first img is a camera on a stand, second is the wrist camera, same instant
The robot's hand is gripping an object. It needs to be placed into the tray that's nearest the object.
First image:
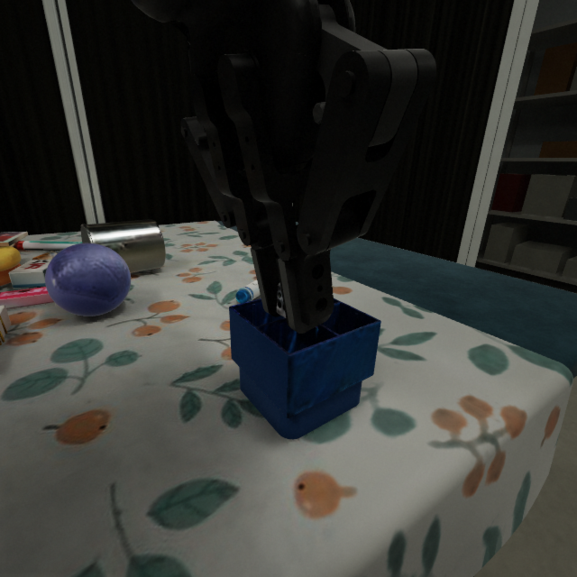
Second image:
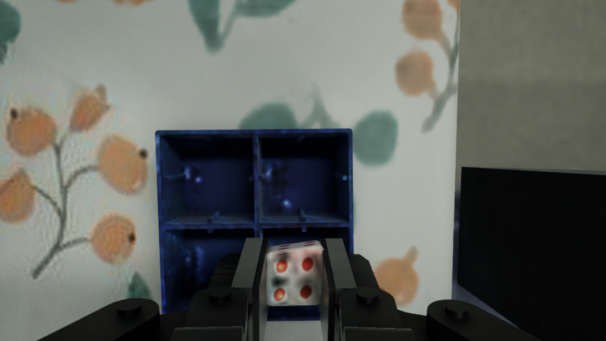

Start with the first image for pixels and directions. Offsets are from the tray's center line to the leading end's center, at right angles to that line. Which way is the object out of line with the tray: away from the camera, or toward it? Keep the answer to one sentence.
It is out of line away from the camera.
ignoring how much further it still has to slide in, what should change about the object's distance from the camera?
make it closer
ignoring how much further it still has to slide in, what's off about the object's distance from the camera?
it's too far
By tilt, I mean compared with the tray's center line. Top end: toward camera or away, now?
away
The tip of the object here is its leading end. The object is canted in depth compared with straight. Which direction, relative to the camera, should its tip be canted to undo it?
Away from the camera
